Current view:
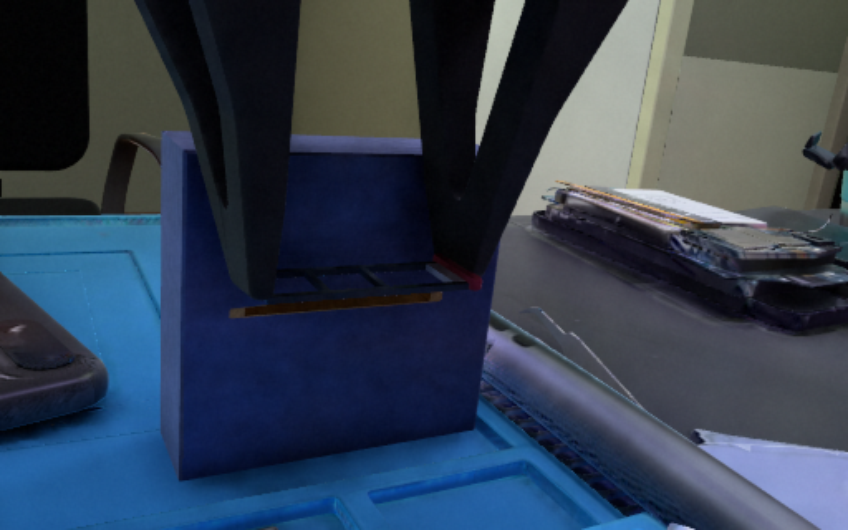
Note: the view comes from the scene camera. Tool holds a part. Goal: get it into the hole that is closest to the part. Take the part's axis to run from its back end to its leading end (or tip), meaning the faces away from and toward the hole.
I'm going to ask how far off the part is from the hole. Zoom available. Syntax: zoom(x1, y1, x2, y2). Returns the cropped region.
zoom(70, 40, 500, 470)
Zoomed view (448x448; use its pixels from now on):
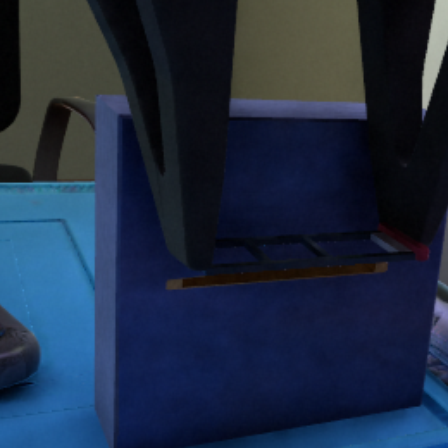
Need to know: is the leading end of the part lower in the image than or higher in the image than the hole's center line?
Higher
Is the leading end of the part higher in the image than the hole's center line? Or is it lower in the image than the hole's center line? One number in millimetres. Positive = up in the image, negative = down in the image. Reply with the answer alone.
12.2
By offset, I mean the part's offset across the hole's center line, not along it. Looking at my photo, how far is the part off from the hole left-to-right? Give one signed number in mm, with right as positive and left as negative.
-2.7 mm
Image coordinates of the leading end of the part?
[290, 232]
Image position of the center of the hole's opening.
[284, 271]
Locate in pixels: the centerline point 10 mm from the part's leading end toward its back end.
[312, 250]
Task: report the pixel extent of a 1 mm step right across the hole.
4.7
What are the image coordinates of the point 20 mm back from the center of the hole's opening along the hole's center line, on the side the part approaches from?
[326, 308]
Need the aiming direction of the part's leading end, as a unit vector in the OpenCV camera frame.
[-0.46, -0.31, 0.83]
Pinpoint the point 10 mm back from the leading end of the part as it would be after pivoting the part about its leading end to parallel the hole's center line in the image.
[312, 249]
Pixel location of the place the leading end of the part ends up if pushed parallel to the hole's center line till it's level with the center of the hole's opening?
[269, 215]
